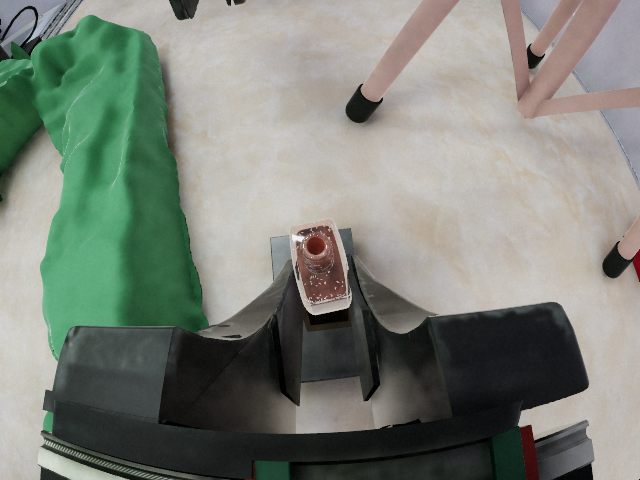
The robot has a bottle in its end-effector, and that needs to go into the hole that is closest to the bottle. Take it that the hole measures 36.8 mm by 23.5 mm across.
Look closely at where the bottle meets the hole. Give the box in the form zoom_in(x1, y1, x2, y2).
zoom_in(250, 190, 410, 350)
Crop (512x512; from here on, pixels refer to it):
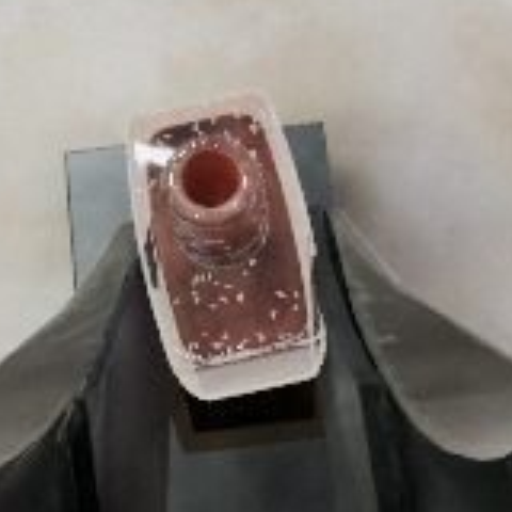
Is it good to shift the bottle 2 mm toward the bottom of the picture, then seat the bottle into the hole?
No. Tilt the bottle's upper end 3° to the right and 3° toward the bottom of the picture, pivoting on its lower end. Roll it 5° clockwise, as seen from its upper end. Then make that move, and guide it straight in.
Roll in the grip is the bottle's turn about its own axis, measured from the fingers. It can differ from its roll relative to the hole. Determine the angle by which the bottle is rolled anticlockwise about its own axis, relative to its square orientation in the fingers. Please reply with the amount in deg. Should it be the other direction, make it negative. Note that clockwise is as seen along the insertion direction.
+8
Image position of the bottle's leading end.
(237, 287)
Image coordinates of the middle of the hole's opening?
(241, 311)
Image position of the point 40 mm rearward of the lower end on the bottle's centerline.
(213, 193)
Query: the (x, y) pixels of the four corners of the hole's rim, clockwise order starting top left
(157, 209), (299, 192), (331, 416), (180, 434)
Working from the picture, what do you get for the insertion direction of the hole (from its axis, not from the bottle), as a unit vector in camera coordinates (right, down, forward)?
[0.02, 0.34, 0.94]
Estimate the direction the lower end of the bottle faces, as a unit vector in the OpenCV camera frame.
[0.08, 0.39, 0.92]
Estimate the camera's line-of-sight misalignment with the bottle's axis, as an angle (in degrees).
16°
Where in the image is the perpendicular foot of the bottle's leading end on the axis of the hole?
(241, 300)
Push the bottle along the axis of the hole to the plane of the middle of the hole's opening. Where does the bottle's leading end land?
(238, 299)
